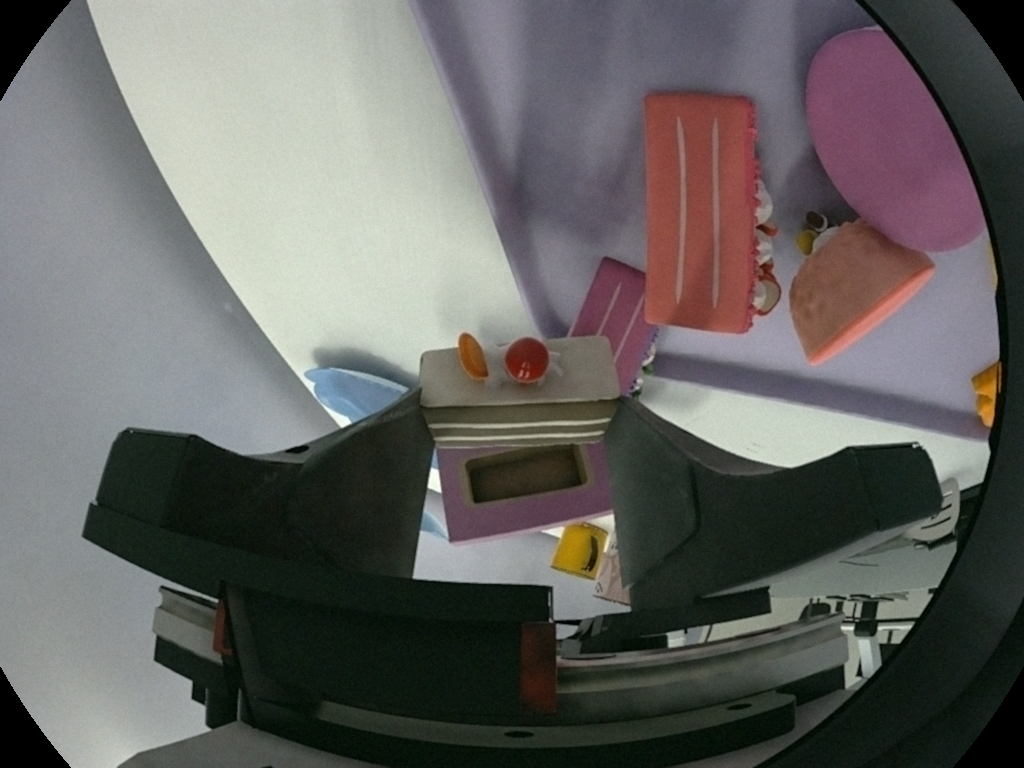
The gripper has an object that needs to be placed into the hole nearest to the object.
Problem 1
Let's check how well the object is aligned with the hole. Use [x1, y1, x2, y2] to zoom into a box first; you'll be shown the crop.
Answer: [410, 320, 650, 560]
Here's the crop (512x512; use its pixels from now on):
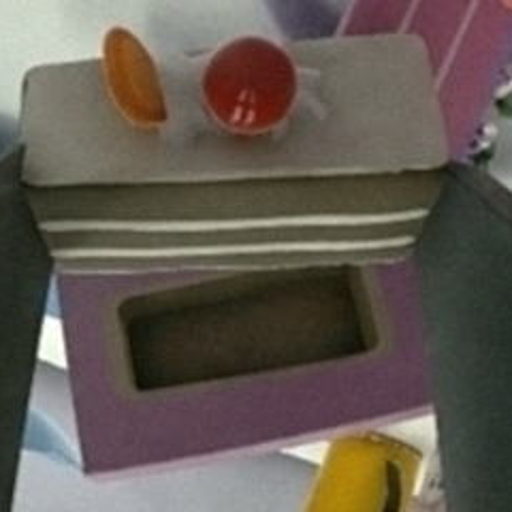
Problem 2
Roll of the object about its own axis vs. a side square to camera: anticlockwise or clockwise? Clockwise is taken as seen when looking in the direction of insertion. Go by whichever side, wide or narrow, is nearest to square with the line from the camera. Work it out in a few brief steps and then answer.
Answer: Across its leading end, its midline runs from [54, 216] to [396, 199]
Square to the camera, that would run from [55, 201] to [398, 214]
So it's rolled about 6° anticlockwise
=> anticlockwise
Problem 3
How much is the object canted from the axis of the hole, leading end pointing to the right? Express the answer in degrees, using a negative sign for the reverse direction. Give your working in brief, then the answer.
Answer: Leading end at [226, 208]
50 mm back along its center line: [233, 47]
If it were straight, that would be at [223, 64]
The difference has a component of 9.4 px to the right
At about 7.41 px/mm, that's 9.4 / 7.41 = 1.3 mm
Its back end leans asin(1.3 / 50) = 1° that way, so its leading end points to the left
=> -1
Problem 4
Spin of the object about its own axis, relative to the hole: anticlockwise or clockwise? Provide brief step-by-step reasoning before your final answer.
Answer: Across its leading end, its midline runs from [54, 216] to [396, 199]
Matched to the hole, that would run from [55, 237] to [391, 179]
So it's rolled about 8° clockwise
=> clockwise
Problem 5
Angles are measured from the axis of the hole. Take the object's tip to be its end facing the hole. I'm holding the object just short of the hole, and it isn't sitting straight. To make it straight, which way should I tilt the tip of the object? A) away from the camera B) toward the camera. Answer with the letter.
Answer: A
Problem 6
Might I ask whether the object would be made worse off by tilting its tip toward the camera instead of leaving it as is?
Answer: Yes
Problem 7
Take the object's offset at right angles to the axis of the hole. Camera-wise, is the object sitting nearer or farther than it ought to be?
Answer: farther
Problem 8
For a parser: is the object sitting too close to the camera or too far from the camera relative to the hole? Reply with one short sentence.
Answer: It is too far from the camera.
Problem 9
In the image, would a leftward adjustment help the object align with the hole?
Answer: No
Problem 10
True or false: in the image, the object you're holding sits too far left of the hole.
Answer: True
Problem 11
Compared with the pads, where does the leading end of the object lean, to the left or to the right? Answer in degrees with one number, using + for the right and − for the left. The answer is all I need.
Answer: -1
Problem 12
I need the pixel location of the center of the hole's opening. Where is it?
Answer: [247, 324]
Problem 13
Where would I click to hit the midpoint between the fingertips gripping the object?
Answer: [236, 133]
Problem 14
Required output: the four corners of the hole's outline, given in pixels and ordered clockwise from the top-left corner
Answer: [114, 295], [355, 249], [382, 348], [131, 399]
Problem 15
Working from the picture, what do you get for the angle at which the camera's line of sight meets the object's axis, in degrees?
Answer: 26
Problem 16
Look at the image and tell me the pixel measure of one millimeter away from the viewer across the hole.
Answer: 3.6
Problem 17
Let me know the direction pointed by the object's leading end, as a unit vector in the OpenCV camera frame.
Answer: [-0.01, 0.51, 0.86]
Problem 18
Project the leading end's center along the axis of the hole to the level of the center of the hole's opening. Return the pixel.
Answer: [229, 317]
